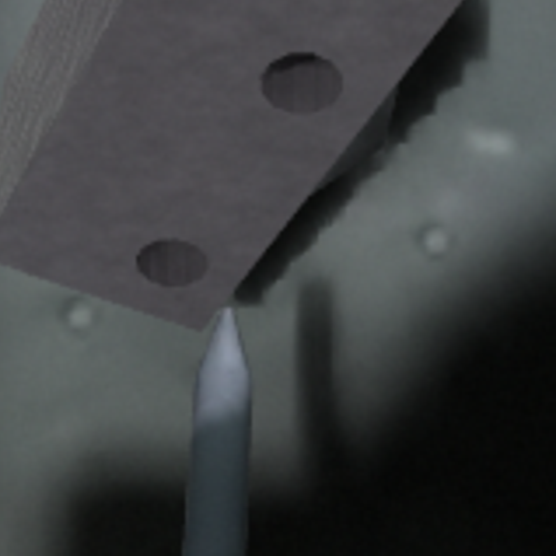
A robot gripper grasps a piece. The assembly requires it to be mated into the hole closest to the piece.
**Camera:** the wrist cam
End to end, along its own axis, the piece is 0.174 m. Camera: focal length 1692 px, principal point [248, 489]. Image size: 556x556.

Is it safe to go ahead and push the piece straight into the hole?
Not yet. Move the piece 6.3 mm right and 1.7 mm towards the camera. Then push it straight in.
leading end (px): [227, 310]
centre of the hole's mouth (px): [301, 84]
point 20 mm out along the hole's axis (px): [299, 238]
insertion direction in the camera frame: [0.03, -0.84, 0.55]
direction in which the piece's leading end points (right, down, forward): [0.03, -0.84, 0.55]
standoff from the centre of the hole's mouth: 27.3 mm
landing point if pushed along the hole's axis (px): [237, 95]
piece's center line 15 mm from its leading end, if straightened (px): [221, 448]
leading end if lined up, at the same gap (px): [297, 300]
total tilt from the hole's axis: 0°
